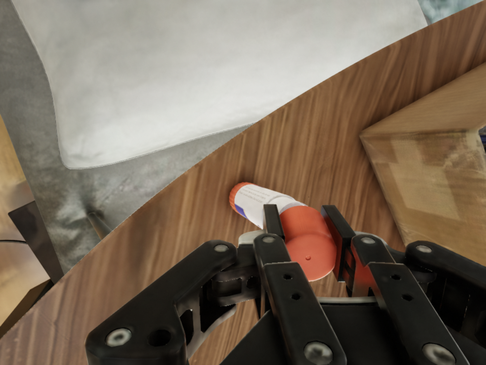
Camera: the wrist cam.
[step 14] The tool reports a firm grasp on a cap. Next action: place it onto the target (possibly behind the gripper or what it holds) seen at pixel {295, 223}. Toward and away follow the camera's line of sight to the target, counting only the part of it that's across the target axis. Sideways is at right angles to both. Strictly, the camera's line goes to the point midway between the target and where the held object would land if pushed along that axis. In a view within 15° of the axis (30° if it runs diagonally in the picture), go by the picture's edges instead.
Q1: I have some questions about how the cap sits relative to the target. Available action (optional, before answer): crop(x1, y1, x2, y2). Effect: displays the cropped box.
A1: crop(260, 170, 380, 290)
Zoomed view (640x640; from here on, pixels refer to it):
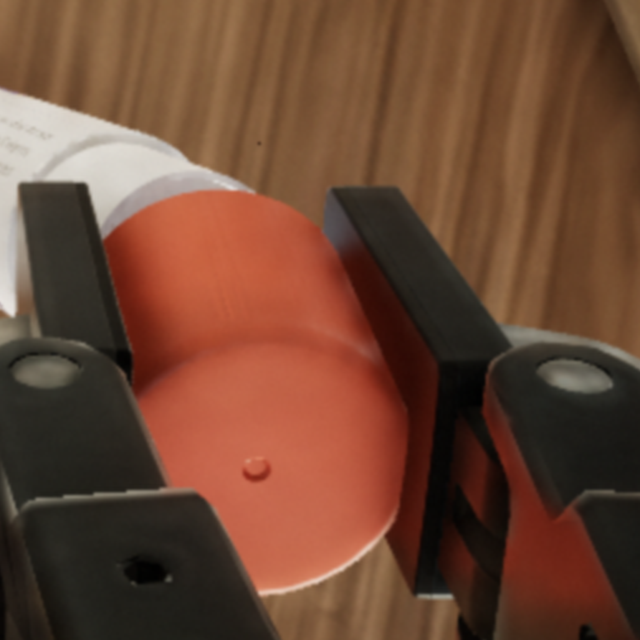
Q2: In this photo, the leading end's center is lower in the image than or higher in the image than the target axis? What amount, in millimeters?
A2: Lower, 1.6 mm
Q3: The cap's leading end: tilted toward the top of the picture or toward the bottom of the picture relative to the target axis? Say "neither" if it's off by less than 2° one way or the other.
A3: Up
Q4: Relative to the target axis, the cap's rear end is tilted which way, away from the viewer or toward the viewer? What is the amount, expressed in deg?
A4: Toward, 8°
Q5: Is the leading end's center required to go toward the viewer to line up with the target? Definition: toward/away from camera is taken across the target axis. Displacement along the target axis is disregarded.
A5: No
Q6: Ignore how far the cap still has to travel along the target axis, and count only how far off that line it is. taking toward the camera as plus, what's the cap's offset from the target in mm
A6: +0.9 mm
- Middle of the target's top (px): (188, 283)
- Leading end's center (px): (210, 313)
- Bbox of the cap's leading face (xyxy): [72, 188, 349, 430]
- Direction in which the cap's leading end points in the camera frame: [0.02, -0.37, 0.93]
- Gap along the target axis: 8.2 mm
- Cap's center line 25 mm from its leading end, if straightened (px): (347, 383)
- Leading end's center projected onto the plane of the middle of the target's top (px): (174, 294)
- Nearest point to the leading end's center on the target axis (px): (225, 301)
